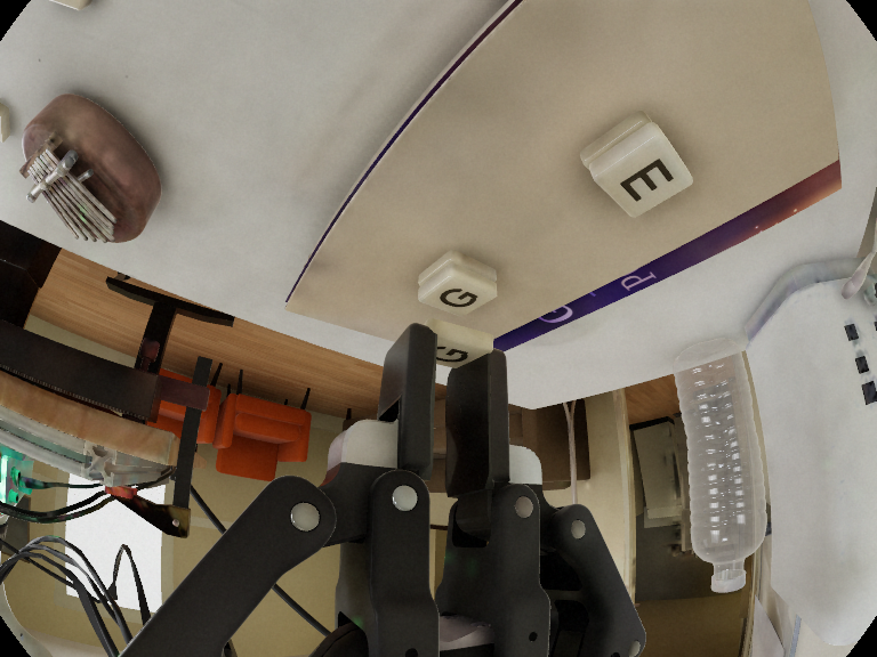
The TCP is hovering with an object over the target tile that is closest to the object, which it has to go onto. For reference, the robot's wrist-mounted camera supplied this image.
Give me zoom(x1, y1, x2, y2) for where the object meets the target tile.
zoom(360, 200, 530, 370)
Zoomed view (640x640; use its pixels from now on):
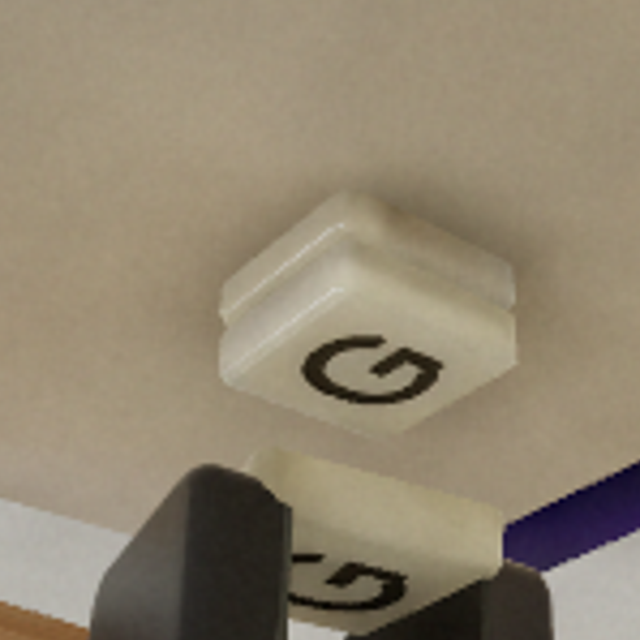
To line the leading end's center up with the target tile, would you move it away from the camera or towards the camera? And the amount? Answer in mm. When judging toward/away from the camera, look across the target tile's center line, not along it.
7 mm away
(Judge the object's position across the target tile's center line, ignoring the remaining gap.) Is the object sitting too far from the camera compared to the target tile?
No
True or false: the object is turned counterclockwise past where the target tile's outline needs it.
True
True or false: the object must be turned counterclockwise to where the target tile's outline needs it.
False
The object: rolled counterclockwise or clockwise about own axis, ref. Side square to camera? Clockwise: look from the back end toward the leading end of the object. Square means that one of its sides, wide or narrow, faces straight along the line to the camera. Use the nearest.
Clockwise
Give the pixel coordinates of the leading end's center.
(338, 524)
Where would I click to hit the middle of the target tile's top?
(367, 375)
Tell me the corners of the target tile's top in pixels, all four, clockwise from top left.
(210, 384), (347, 285), (527, 366), (383, 448)
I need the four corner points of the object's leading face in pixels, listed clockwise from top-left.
(261, 440), (512, 508), (400, 591), (181, 537)
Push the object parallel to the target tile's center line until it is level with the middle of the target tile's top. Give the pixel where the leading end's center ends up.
(340, 333)
